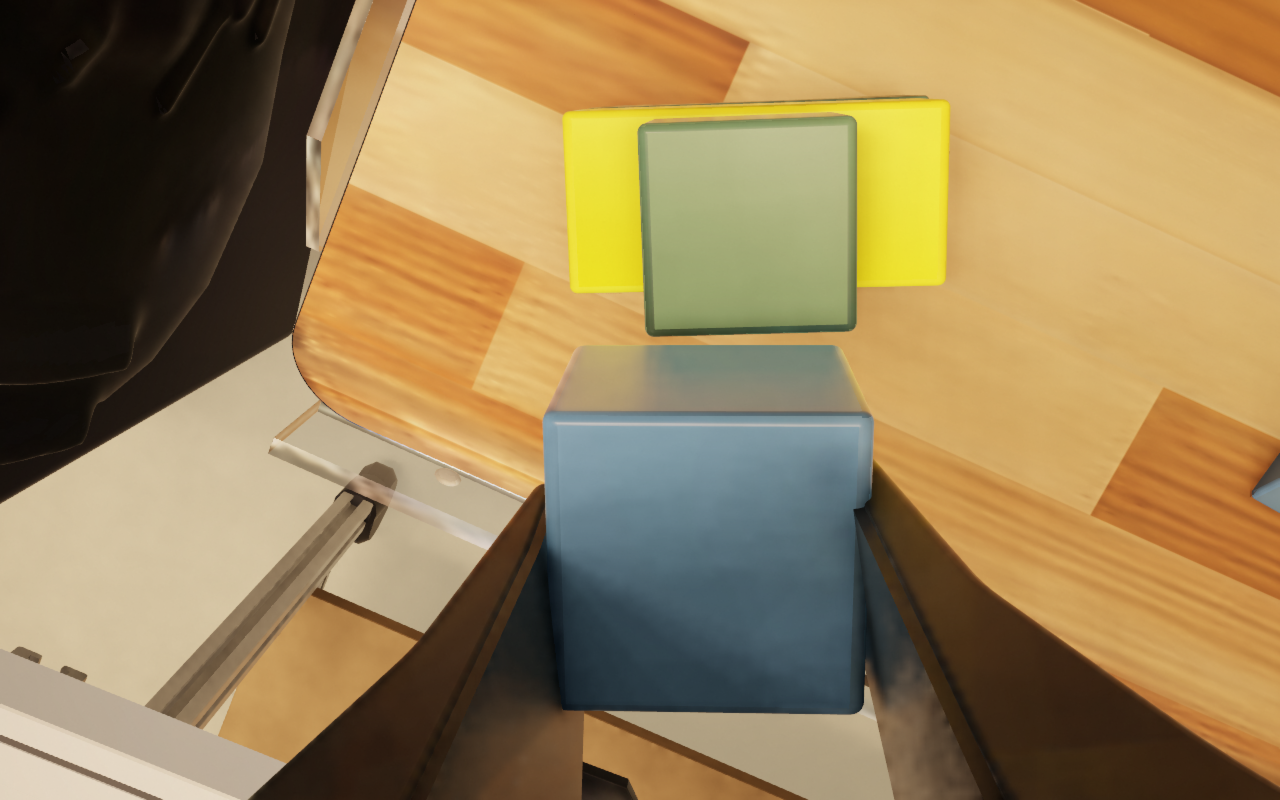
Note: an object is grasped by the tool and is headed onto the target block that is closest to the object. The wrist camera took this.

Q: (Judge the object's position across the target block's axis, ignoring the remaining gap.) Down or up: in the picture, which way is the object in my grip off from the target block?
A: down

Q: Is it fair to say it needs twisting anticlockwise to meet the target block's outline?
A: Yes

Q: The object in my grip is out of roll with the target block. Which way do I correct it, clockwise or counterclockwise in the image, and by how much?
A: Counterclockwise, by 2°.

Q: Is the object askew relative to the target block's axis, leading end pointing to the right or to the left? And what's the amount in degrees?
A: Left, 1 degree

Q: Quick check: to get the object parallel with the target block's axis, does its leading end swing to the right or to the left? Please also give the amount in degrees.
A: Right, 1 degree
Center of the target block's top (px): (748, 230)
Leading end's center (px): (707, 470)
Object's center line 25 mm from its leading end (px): (707, 554)
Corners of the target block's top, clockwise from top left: (635, 123), (858, 114), (858, 333), (644, 339)
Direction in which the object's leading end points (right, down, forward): [0.05, -0.26, 0.96]
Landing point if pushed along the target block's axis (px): (710, 395)
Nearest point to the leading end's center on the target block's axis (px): (755, 266)
